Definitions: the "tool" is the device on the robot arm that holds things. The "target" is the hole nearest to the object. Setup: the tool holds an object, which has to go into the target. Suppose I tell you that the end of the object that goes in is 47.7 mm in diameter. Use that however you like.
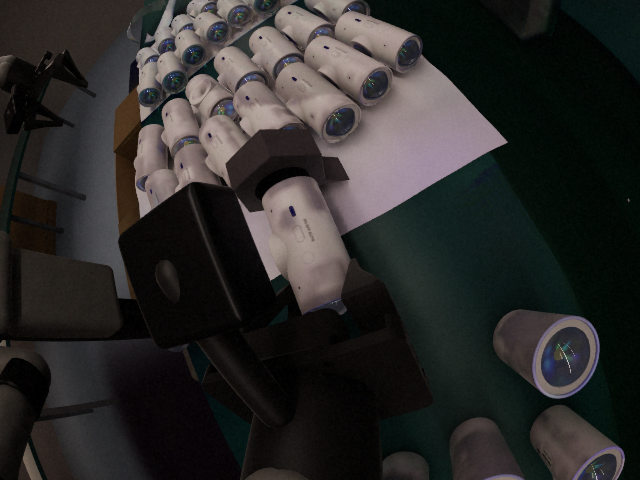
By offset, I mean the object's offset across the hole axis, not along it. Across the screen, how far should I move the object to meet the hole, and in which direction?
2.9 mm to the left
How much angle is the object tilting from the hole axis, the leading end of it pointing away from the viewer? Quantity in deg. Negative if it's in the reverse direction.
-1
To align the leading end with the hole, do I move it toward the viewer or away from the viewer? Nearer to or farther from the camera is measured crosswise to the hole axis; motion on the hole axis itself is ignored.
Away
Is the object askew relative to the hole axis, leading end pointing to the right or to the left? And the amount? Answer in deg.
Right, 1 degree
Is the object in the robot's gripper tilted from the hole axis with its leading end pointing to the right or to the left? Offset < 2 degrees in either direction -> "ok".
ok
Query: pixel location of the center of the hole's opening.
(282, 185)
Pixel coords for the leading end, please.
(289, 193)
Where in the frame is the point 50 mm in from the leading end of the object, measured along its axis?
(311, 247)
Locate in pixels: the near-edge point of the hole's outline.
(276, 170)
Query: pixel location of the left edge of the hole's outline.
(256, 196)
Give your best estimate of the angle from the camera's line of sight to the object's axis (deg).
62 degrees
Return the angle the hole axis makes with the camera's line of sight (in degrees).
59 degrees
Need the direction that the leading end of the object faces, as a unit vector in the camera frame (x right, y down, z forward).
[-0.36, -0.88, 0.30]
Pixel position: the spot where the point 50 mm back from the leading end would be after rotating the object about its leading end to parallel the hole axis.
(311, 246)
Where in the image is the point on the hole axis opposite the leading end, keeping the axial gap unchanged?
(286, 195)
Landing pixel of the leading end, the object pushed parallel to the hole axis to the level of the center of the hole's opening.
(285, 182)
